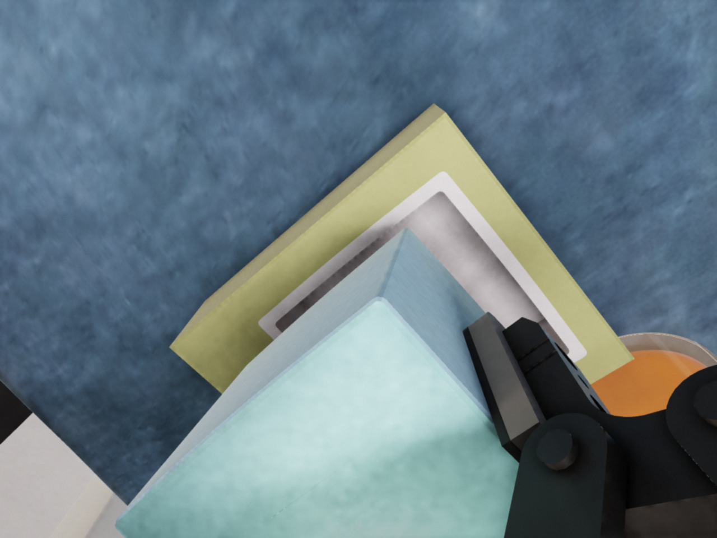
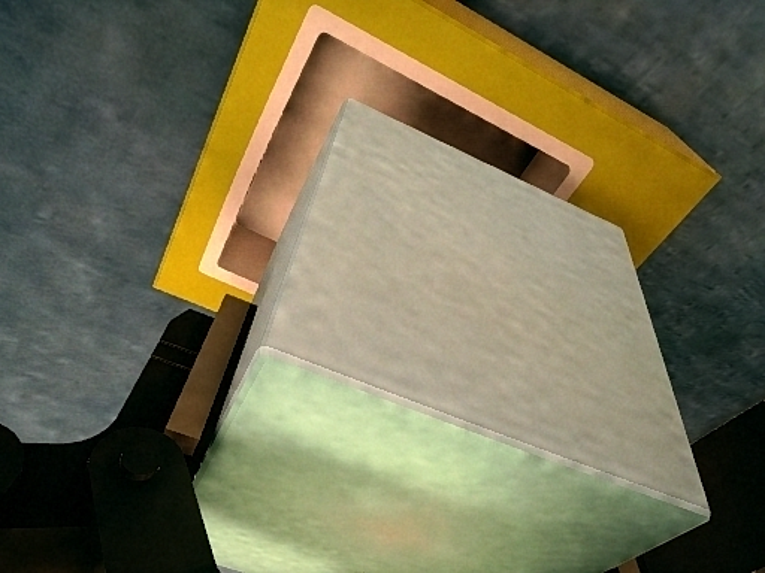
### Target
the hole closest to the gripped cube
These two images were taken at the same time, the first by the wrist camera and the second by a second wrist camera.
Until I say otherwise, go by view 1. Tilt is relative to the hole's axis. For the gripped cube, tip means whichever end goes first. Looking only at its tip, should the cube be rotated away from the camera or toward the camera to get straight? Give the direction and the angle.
Toward the camera, 8°

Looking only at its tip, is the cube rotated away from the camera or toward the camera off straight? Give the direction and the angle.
Away from the camera, 8°

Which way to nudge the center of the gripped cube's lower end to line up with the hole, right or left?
Right

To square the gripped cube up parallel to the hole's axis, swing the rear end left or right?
Right

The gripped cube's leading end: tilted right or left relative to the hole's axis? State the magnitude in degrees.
Right, 5°

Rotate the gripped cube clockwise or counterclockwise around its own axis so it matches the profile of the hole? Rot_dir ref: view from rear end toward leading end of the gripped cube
Clockwise

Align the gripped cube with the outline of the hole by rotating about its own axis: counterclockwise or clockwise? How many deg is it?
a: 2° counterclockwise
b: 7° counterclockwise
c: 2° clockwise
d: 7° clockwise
c

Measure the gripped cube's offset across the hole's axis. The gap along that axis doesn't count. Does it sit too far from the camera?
Yes.

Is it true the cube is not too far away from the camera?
No
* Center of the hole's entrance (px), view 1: [421, 336]
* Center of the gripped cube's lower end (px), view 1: [397, 381]
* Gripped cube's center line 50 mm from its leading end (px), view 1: [381, 490]
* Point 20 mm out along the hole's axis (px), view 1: [425, 370]
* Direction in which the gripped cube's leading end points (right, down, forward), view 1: [0.15, -0.26, 0.96]
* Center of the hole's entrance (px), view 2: [383, 220]
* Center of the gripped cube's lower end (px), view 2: [417, 270]
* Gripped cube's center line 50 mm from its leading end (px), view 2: [402, 437]
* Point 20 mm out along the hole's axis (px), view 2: [382, 258]
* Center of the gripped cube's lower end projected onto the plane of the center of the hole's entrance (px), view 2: [415, 237]
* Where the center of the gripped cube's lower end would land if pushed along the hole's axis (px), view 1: [396, 352]

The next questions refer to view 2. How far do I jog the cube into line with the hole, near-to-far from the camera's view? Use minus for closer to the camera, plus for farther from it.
-6 mm
